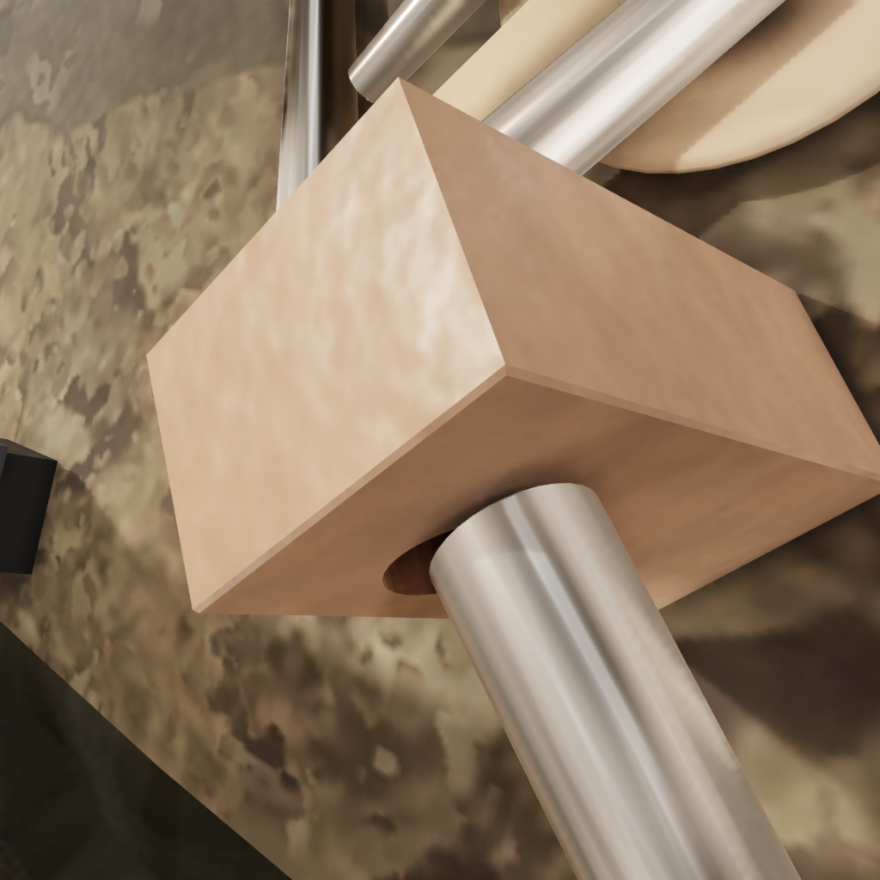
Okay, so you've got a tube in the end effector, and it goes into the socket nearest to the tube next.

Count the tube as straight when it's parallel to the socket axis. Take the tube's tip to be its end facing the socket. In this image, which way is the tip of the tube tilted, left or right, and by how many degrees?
Left, 7 degrees
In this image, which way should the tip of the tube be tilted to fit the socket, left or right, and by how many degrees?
Right, 7 degrees
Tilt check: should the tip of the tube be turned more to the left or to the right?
right
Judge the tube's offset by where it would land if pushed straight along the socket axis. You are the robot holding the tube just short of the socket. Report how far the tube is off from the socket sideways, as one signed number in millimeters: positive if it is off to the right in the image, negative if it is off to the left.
+6 mm
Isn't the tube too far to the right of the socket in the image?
Yes
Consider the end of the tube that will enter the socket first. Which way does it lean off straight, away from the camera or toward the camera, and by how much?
Away from the camera, 5°
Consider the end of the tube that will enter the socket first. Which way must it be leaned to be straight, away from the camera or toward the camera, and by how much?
Toward the camera, 5°
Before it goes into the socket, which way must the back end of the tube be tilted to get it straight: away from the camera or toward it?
The back end must be tilted 5° away from the camera.
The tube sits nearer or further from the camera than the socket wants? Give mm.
Nearer, 11 mm.
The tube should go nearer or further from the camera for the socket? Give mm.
Further, 11 mm.
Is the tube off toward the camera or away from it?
toward
